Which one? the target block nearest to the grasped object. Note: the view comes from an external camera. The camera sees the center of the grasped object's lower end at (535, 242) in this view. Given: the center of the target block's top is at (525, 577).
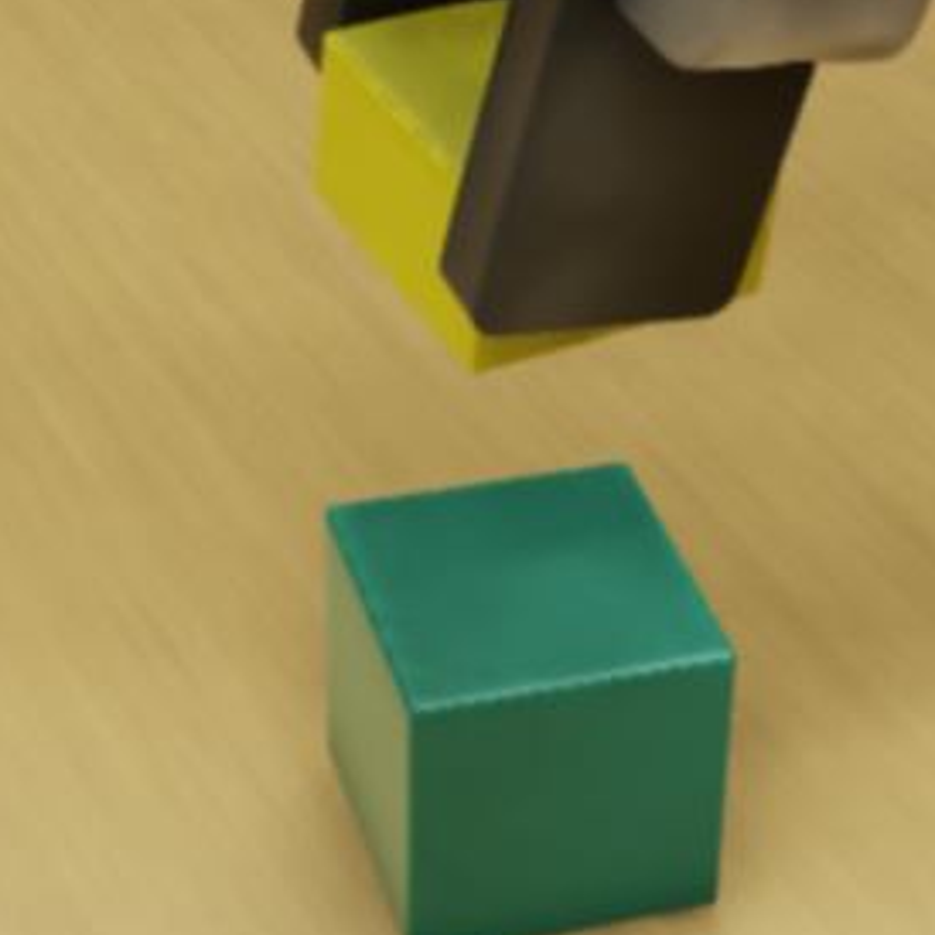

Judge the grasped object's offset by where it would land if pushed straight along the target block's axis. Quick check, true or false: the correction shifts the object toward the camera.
True
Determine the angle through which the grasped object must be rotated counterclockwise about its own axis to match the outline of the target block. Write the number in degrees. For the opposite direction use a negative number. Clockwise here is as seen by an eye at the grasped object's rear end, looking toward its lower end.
-14.2
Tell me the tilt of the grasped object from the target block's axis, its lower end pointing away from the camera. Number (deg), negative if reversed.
6.1
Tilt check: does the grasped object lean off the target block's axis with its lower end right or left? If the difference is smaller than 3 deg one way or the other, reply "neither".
Left
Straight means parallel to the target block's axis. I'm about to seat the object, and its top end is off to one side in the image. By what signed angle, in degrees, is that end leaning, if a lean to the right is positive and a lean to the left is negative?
4.5°
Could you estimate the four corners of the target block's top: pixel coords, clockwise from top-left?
(320, 503), (627, 457), (741, 655), (408, 713)
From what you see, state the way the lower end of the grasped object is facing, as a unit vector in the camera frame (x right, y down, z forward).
[-0.14, 0.77, 0.63]
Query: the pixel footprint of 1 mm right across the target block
12.1
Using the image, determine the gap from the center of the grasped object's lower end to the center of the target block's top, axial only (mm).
30.8 mm
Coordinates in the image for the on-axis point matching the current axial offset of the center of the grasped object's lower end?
(534, 257)
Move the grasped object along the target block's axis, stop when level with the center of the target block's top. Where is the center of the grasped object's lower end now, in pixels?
(525, 561)
